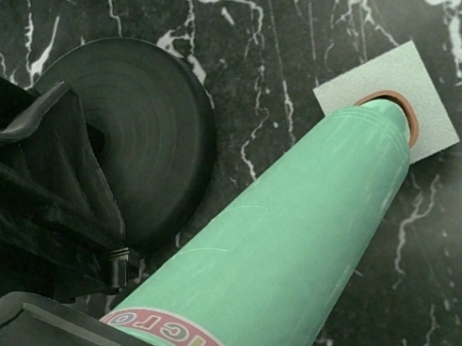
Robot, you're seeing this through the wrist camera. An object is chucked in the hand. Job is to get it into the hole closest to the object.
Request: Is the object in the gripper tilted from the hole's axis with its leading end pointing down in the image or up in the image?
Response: Up

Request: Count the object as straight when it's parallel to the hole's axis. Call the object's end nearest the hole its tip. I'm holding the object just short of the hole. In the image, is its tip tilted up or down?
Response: Up

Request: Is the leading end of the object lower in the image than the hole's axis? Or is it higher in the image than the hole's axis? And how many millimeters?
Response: Higher, 1.9 mm
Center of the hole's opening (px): [381, 126]
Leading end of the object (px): [384, 122]
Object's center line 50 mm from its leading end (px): [347, 169]
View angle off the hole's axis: 3°
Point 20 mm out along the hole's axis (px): [384, 128]
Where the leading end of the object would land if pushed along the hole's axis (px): [382, 121]
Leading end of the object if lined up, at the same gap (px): [383, 127]
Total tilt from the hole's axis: 21°
